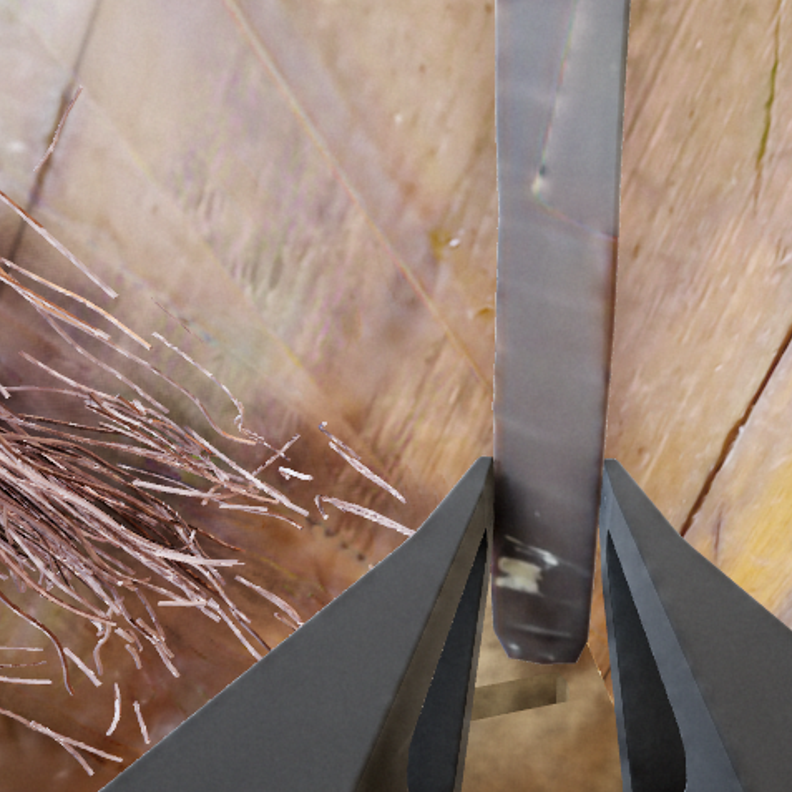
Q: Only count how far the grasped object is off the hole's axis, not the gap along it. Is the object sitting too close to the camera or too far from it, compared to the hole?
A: Too far
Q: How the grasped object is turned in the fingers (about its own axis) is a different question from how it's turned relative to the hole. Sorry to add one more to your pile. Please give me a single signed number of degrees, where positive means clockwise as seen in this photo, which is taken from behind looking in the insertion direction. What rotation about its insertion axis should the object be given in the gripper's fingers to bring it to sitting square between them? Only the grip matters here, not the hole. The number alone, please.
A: -10
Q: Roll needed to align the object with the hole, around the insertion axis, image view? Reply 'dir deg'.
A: ccw 24
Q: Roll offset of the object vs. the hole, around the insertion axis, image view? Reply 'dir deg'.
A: cw 24
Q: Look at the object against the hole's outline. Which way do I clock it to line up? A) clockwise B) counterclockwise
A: B
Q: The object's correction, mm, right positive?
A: -6.5 mm
